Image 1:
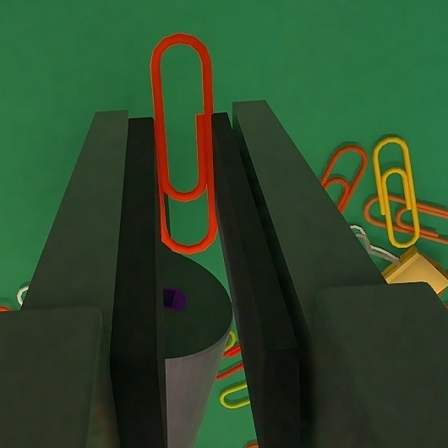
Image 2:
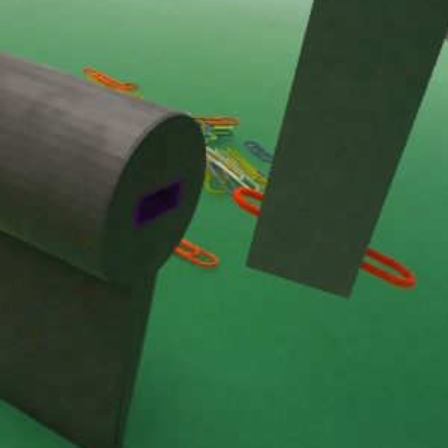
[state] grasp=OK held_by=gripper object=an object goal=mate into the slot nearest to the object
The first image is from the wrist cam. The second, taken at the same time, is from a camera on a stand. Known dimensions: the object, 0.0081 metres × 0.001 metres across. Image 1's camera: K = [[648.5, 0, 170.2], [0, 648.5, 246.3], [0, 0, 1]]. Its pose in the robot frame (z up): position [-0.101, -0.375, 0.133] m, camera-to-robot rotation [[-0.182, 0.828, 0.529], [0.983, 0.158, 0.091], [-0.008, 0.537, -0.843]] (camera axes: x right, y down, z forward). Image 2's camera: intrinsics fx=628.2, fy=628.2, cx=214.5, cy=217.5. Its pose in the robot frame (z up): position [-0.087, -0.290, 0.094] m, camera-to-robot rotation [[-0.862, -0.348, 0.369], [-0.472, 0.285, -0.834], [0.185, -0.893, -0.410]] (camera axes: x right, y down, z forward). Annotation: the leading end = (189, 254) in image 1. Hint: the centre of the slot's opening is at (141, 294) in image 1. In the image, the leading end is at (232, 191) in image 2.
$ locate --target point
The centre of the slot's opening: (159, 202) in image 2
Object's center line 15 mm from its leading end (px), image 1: (181, 141)
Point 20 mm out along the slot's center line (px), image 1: (164, 177)
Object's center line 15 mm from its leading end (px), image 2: (330, 239)
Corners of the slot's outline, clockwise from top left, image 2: (141, 199), (180, 181), (176, 205), (137, 225)
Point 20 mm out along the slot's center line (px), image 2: (273, 249)
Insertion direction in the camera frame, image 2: [-0.86, -0.35, 0.37]
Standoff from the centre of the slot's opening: 13.6 mm
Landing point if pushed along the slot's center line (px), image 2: (151, 160)
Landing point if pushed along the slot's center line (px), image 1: (170, 333)
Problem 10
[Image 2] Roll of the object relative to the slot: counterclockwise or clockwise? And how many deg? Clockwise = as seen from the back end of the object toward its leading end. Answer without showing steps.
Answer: 6° clockwise
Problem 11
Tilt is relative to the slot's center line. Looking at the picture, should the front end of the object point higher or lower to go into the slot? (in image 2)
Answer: lower
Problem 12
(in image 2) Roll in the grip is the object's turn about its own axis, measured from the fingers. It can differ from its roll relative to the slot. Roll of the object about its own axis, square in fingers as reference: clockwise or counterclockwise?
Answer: Clockwise
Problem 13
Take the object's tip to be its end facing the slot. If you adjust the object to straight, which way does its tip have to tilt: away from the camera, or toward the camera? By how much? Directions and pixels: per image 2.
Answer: Away from the camera, 18 degrees
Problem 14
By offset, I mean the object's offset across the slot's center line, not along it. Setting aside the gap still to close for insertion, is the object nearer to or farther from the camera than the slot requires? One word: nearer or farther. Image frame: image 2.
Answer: nearer
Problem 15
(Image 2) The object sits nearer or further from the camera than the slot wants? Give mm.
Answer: Nearer, 7.6 mm.
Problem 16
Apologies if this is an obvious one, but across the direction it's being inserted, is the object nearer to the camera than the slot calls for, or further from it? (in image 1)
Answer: nearer
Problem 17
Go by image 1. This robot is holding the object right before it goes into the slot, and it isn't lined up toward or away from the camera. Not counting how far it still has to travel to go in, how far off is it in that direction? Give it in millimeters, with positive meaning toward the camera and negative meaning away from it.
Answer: +7.6 mm
